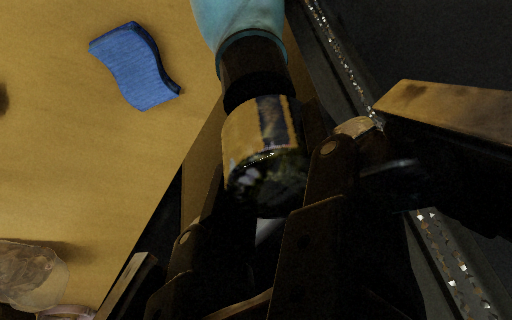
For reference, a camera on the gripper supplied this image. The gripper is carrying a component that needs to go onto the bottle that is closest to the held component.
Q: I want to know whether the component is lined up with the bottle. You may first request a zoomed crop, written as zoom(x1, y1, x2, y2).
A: zoom(130, 0, 350, 220)
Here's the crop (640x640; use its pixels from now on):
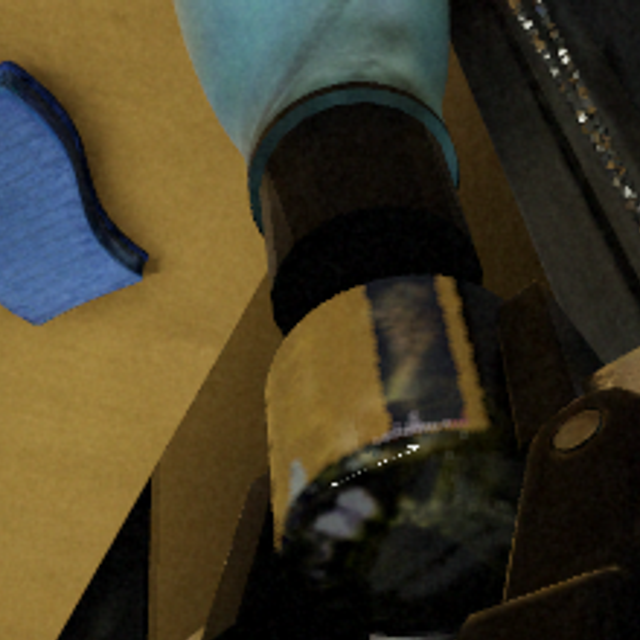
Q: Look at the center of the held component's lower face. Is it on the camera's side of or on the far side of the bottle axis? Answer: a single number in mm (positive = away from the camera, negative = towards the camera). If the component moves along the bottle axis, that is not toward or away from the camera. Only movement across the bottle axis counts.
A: -0.7
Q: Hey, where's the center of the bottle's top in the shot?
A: (378, 297)
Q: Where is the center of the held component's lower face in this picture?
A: (403, 388)
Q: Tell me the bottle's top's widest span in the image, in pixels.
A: 216 px
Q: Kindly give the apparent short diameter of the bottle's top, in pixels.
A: 164 px
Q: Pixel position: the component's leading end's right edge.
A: (539, 357)
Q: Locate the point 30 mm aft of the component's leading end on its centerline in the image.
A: (439, 557)
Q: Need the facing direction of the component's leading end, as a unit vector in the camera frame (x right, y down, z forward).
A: [-0.12, -0.73, 0.67]
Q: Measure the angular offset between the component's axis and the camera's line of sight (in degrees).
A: 43°
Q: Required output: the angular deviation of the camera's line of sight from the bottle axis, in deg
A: 41°
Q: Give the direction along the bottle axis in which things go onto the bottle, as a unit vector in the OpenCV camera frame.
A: [-0.14, -0.77, 0.62]
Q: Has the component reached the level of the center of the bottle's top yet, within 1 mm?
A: No
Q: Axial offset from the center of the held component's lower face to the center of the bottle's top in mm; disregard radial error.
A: 20.9 mm
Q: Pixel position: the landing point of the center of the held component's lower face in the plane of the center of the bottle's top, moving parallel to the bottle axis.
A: (381, 292)
